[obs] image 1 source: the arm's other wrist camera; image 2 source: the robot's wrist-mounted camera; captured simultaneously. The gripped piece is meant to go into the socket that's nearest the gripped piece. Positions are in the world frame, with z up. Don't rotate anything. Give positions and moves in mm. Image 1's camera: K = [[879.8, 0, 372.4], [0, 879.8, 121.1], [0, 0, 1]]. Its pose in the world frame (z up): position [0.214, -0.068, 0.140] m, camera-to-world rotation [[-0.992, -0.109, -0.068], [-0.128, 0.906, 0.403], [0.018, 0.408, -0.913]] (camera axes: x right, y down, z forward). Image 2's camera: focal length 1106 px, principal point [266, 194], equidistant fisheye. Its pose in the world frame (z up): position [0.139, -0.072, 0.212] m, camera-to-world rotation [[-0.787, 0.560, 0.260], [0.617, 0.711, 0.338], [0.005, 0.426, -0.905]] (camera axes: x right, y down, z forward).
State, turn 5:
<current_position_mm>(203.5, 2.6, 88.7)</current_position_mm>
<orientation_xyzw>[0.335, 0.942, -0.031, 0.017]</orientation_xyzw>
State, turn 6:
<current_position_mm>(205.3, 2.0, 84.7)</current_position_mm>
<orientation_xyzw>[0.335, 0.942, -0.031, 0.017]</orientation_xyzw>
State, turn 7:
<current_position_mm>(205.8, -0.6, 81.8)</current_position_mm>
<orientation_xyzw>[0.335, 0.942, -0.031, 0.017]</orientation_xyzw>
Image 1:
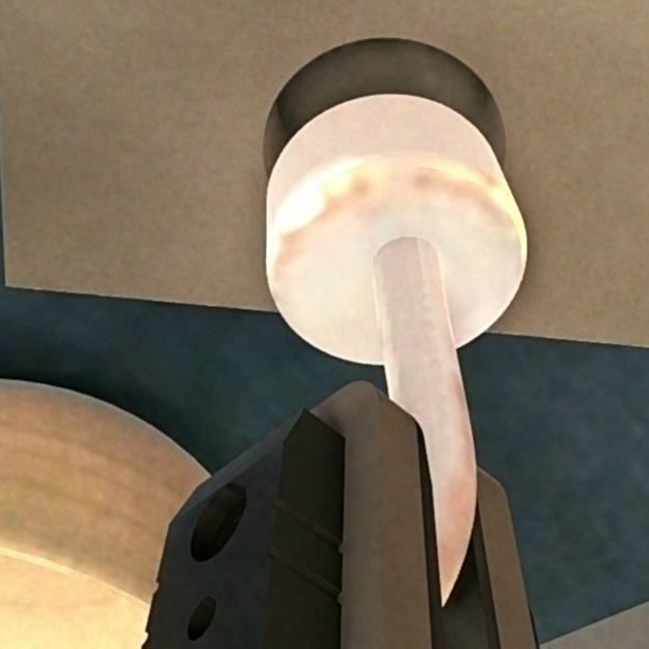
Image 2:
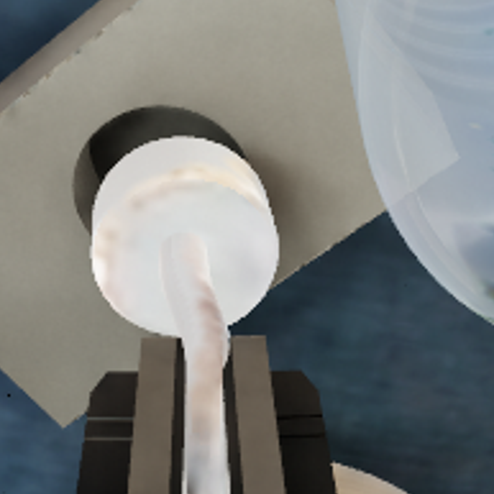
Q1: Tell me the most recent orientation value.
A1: [0.335, 0.942, -0.031, 0.017]
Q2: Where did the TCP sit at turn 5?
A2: (203.5, 2.6, 88.7)
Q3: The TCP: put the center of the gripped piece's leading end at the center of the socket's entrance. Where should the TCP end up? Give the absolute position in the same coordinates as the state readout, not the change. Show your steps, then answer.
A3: Now at (205.8, -0.6, 81.8)
Move by (0.5, -4.7, -2.4)
x: 205.8 + 0.5 = 206.3
y: -0.6 - 4.7 = -5.3
z: 81.8 - 2.4 = 79.4
Final answer: (206.3, -5.3, 79.4)
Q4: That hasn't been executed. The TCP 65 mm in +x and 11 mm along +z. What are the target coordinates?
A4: (270.8, -0.6, 92.8)
